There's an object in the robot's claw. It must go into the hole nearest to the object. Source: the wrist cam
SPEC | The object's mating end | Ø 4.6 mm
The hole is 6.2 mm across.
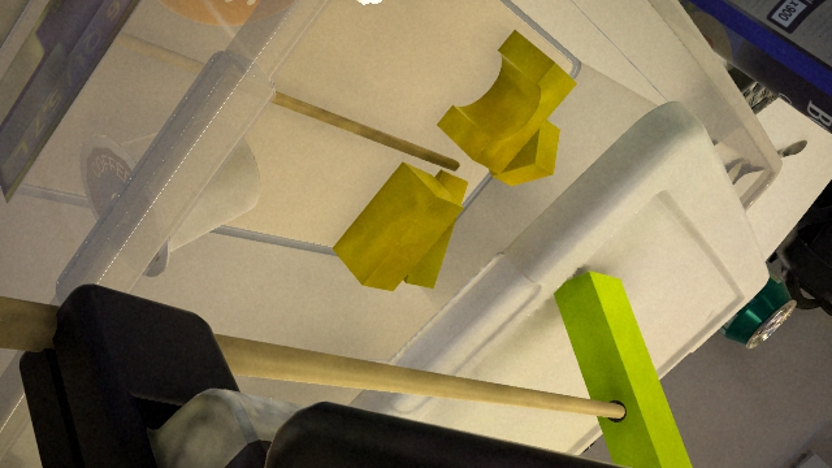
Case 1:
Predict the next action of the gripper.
Swing the object's back end 5.8° toward the bottom of the picture, pivoting on its leading end. Move the object 2 mm further from the camera. Then slide it straight in.
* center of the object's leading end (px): (619, 411)
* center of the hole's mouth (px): (615, 411)
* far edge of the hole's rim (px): (606, 412)
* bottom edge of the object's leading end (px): (621, 418)
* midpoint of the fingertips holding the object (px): (111, 332)
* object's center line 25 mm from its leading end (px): (590, 407)
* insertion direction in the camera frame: [0.54, 0.13, 0.83]
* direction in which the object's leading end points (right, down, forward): [0.56, 0.23, 0.80]
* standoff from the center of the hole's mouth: 3 mm
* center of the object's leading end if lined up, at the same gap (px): (612, 411)
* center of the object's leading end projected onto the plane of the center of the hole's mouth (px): (622, 411)
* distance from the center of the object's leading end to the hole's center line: 2 mm
